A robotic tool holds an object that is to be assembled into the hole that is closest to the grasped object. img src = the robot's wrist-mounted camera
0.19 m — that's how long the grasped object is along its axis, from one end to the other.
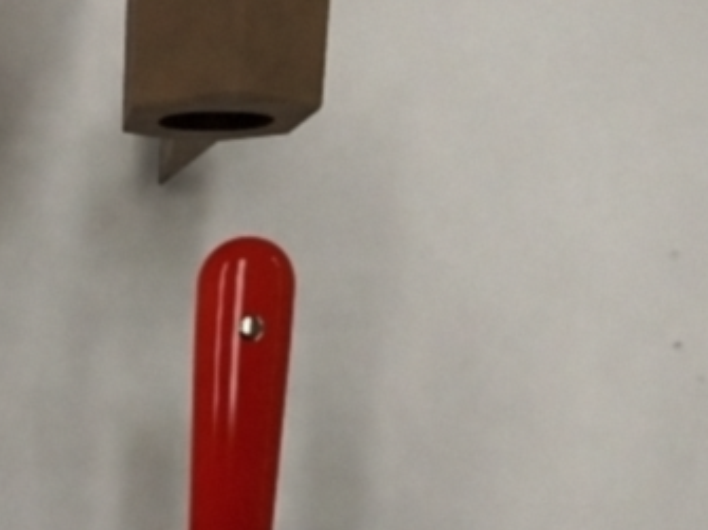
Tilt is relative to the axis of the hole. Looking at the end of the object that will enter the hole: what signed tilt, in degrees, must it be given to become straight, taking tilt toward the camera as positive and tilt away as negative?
3°
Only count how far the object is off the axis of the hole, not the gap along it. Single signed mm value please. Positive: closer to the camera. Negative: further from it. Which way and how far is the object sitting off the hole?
5.2
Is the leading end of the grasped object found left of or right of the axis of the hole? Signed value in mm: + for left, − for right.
-7.0
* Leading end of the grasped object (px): [248, 236]
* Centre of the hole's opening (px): [215, 121]
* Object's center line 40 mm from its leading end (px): [234, 456]
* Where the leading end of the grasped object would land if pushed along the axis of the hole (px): [256, 112]
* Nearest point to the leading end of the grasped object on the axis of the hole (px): [209, 240]
